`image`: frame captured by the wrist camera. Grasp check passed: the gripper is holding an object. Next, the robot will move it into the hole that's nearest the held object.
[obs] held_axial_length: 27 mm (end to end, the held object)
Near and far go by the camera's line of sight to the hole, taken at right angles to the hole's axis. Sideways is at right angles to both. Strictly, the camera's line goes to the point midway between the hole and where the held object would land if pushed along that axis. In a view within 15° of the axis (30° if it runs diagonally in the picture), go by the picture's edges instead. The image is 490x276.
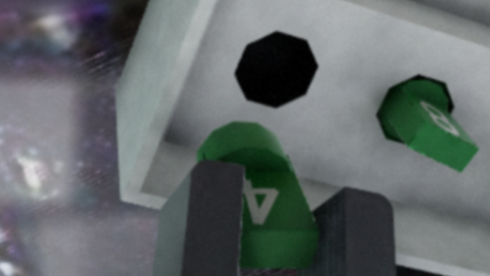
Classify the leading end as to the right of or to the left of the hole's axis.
Left
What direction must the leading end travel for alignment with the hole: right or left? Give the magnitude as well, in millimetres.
Right, 13.5 mm
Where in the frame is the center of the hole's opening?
(276, 70)
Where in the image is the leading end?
(238, 155)
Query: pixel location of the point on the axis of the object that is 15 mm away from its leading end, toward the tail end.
(252, 203)
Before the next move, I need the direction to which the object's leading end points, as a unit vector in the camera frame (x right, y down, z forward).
[-0.13, -0.33, 0.93]
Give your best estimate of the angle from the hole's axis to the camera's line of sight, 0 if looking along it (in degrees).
29 degrees
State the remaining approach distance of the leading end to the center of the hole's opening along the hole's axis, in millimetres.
31.6 mm
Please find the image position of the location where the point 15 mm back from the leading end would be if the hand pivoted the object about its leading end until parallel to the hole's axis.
(253, 205)
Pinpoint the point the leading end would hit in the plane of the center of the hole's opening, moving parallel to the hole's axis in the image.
(213, 77)
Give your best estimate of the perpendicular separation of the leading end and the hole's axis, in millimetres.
14.2 mm
